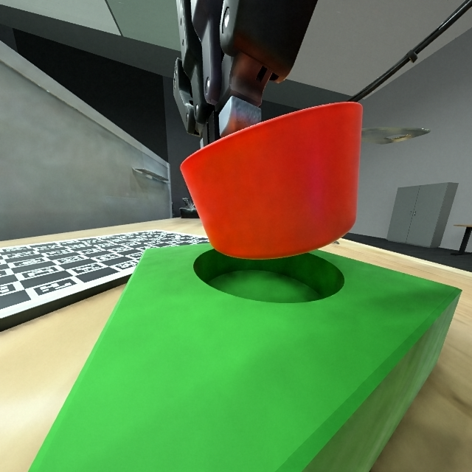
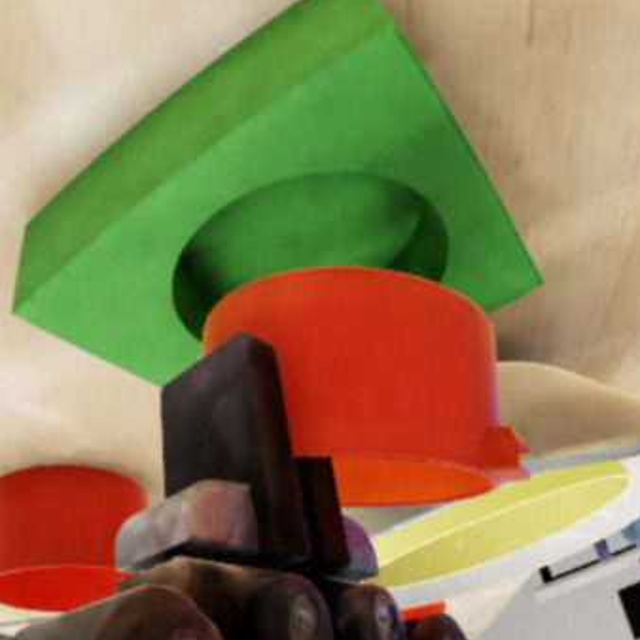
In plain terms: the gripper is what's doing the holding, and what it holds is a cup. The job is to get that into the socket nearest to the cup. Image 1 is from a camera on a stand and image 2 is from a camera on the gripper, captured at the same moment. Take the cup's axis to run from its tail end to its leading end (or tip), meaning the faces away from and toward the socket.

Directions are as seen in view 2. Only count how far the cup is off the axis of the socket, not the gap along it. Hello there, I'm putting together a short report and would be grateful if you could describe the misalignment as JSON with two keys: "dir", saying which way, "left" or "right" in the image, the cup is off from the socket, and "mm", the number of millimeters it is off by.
{"dir": "right", "mm": 4.4}
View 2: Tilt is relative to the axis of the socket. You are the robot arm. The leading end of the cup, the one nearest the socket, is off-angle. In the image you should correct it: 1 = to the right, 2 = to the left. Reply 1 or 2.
2
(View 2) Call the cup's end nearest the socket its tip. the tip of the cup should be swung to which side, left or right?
left
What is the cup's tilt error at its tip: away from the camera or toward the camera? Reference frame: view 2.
The tip is off by 10° toward the camera.
